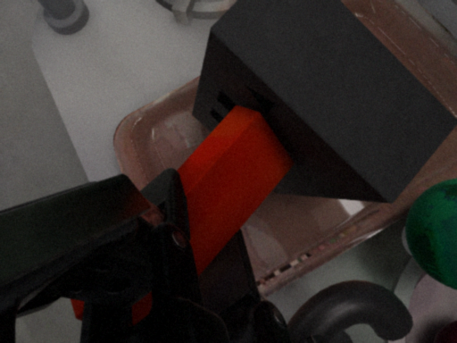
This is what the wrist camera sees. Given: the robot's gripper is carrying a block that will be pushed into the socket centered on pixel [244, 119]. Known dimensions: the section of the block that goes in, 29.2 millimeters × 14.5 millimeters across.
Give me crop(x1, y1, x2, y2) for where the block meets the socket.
crop(130, 50, 360, 280)
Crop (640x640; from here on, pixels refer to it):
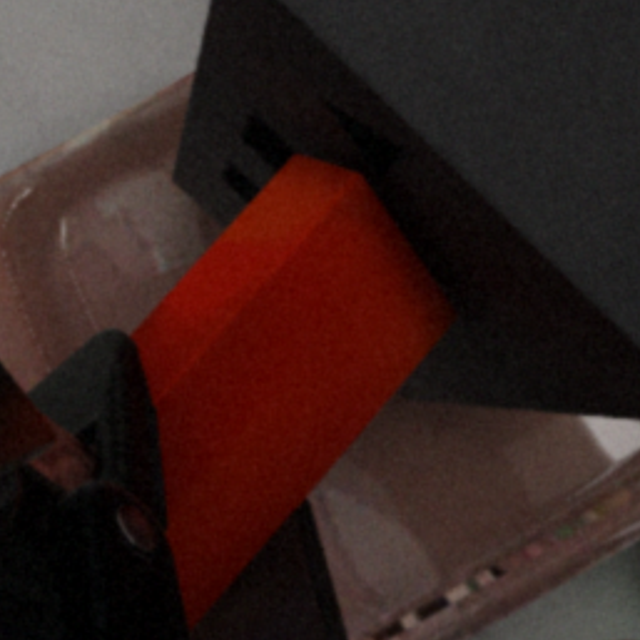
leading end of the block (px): [381, 234]
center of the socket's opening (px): [318, 194]
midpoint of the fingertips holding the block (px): [163, 455]
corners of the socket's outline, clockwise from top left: [251, 109], [406, 257], [379, 269], [238, 136]
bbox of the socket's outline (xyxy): [238, 109, 406, 269]
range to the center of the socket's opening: 15.0 cm
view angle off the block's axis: 74°
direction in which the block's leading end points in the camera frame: [0.65, -0.74, 0.13]
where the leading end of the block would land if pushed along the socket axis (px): [392, 222]
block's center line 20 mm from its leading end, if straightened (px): [281, 344]
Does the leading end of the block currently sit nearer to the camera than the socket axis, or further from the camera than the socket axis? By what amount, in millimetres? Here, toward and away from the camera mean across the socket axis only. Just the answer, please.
15.1 mm nearer
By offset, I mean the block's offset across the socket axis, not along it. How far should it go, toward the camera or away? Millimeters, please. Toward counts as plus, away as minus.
-15.1 mm
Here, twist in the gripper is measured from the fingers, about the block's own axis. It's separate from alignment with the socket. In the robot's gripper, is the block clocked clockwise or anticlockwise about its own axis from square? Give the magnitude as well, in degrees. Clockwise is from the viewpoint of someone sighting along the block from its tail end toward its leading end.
11° clockwise
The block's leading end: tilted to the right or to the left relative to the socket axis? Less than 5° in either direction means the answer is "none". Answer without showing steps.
none
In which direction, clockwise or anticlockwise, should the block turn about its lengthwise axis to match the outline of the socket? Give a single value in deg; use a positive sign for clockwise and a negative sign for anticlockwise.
-33
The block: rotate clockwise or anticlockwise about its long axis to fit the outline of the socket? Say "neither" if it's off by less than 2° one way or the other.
anticlockwise
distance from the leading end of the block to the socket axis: 18.3 mm
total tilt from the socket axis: 1°
